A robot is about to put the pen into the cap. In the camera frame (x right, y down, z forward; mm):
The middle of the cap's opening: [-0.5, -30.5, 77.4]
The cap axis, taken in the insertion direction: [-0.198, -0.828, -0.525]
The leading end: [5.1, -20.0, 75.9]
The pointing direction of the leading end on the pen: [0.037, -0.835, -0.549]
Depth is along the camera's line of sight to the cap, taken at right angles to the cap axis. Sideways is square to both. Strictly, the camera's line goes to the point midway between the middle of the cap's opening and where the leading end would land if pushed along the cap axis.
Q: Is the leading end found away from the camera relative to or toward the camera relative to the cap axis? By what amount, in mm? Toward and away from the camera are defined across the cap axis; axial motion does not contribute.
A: 7.0 mm toward

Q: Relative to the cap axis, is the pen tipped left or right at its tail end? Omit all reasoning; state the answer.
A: left

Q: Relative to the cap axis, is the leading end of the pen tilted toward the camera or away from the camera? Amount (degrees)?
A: 1.3° toward

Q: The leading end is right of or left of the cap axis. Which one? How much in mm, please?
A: 3.7 mm right
